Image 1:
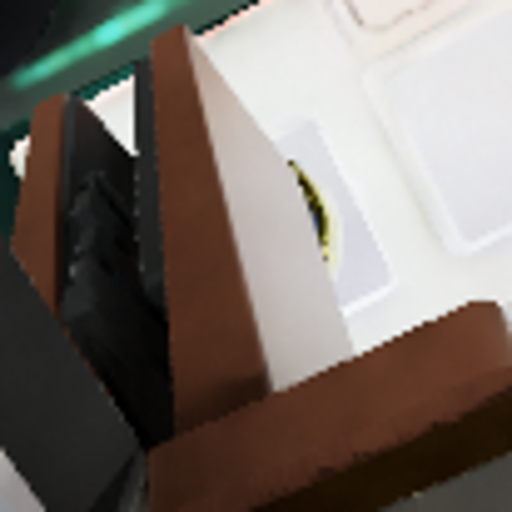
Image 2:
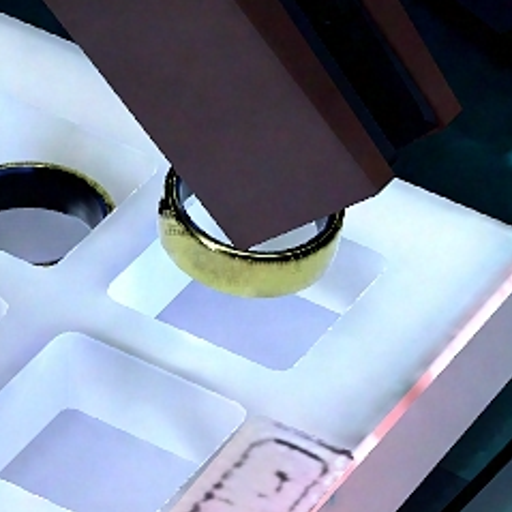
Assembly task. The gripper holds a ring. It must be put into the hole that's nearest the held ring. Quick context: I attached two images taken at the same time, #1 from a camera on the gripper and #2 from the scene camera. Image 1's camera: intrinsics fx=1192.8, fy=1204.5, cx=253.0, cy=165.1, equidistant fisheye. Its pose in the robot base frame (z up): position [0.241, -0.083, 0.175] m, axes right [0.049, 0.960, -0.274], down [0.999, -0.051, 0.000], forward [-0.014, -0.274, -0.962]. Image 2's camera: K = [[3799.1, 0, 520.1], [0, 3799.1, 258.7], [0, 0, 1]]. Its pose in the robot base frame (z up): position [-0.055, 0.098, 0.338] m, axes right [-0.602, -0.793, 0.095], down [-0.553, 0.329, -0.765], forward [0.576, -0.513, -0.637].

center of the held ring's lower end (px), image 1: (257, 243)
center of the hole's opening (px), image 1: (265, 240)
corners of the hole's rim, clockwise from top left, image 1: (139, 195), (307, 103), (398, 286), (224, 372)
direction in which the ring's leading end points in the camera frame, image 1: [0.32, 0.12, 0.94]
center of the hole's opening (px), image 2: (249, 276)
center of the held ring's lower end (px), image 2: (246, 236)
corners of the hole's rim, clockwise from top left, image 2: (103, 293), (215, 184), (392, 259), (285, 374)
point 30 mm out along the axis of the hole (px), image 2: (261, 93)
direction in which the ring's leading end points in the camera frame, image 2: [-0.20, 0.71, 0.68]
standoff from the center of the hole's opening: 7.1 mm
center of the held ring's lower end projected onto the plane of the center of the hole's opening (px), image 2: (243, 278)
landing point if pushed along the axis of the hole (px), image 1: (271, 240)
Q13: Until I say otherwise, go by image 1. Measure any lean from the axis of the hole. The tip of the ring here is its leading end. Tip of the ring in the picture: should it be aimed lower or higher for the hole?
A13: higher
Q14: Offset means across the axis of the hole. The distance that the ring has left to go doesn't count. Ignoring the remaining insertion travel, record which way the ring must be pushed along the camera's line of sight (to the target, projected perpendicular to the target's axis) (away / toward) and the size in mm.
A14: Away, 0.8 mm
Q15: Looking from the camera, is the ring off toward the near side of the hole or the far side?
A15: Near side
